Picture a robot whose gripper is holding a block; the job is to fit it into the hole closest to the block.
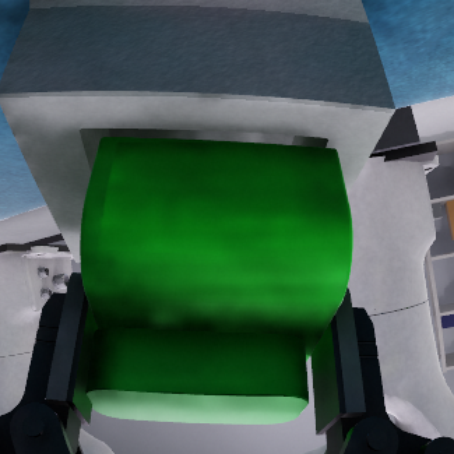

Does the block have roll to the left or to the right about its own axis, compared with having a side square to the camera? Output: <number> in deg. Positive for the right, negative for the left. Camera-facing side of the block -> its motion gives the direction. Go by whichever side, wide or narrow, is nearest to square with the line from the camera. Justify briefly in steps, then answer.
Across its leading end, its midline runs from (113, 214) to (313, 223)
Square to the camera, that would run from (113, 216) to (313, 220)
So it's rolled about 2° to the right
Answer: 2
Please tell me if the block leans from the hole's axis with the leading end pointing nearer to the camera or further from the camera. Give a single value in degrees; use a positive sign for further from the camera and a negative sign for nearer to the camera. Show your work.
If it were straight, the block would be seen about 62° from end-on
It's seen about 51° from end-on
Its tail end leans 62 - 51 = 11° nearer to the camera, so its leading end points further from the camera
Answer: 11
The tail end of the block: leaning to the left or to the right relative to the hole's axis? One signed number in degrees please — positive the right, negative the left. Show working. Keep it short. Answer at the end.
Leading end at (213, 218)
50 mm back along its center line: (210, 378)
If it were straight, that would be at (212, 386)
The difference has a component of 2.6 px to the left
At about 3.94 px/mm, that's 2.6 / 3.94 = 0.7 mm
Its tail end leans asin(0.7 / 50) = 1° that way, so its leading end points to the right
Answer: -1
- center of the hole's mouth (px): (200, 197)
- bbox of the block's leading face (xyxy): [99, 135, 338, 277]
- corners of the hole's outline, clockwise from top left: (78, 128), (329, 138), (282, 245), (111, 240)
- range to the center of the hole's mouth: 14.5 cm
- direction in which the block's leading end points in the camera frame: [0.02, -0.81, 0.59]
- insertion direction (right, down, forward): [0.01, -0.91, 0.42]
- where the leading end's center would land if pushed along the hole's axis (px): (213, 197)
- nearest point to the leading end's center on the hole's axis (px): (199, 218)
